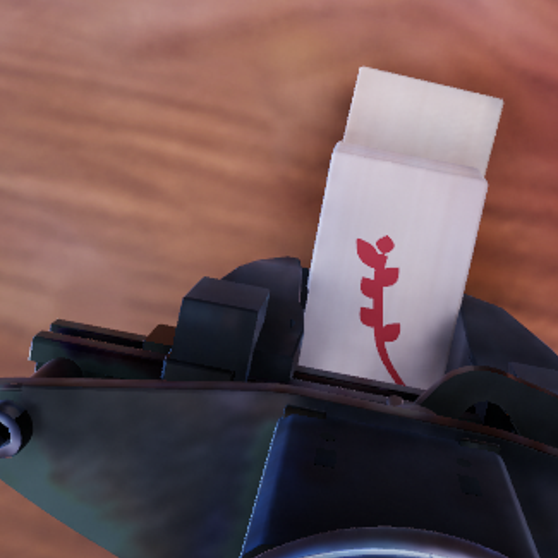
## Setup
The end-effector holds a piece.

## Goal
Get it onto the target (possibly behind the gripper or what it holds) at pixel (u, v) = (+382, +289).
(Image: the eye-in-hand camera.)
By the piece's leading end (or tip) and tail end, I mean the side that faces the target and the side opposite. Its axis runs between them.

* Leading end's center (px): [379, 294]
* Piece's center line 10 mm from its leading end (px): [379, 311]
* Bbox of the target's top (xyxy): [265, 63, 506, 500]
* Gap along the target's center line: 4.0 mm
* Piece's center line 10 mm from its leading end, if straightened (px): [378, 308]
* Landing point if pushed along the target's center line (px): [379, 289]

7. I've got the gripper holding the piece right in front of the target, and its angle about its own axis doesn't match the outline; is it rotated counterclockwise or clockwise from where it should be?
It's rotated 2° counterclockwise from where it should be.

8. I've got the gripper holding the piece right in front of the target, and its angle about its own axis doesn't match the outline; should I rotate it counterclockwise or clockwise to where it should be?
Rotate it 2° clockwise.

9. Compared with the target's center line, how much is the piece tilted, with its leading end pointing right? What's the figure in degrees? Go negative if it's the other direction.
-1

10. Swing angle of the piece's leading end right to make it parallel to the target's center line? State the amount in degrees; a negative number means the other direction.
1

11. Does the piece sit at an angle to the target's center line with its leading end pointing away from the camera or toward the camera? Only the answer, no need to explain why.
Toward

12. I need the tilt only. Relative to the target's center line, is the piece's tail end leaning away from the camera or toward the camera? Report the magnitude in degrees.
3° away

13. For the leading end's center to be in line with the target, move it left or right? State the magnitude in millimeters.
0.5 mm right

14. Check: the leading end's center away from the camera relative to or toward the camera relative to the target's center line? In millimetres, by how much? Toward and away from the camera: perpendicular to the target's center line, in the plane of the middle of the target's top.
0.2 mm away
